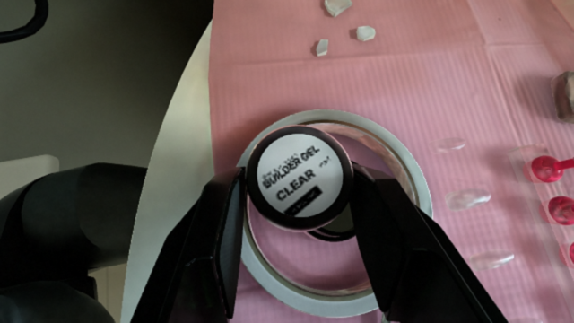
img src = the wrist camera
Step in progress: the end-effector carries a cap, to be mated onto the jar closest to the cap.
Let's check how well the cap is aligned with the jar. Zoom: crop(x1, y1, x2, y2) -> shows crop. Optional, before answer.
crop(180, 60, 440, 320)
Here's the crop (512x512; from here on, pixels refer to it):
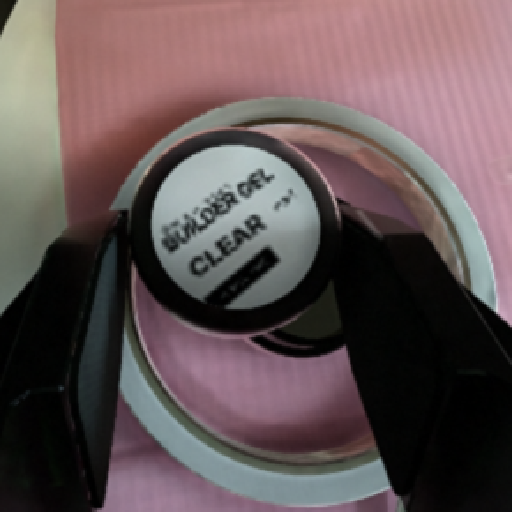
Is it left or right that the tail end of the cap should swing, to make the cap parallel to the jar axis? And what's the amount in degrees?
0°
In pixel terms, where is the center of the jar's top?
[310, 265]
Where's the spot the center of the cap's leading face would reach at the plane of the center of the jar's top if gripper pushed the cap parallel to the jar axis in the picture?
[228, 247]
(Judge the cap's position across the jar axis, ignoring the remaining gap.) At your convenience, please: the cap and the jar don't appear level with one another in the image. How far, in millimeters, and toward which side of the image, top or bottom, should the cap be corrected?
Toward the bottom, 3.6 mm
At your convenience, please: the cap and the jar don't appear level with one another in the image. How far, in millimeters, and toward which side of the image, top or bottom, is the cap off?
Toward the top, 3.6 mm
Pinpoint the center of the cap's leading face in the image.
[230, 242]
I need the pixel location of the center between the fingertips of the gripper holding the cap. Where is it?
[228, 220]
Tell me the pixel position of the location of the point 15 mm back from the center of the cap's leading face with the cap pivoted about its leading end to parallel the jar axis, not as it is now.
[237, 225]
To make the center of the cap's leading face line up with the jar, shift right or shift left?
right
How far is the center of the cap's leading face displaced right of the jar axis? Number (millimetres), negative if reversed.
-16.8
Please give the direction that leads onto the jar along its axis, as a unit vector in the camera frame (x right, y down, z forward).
[-0.04, 0.28, 0.96]
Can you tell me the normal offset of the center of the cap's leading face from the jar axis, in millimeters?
17.2 mm
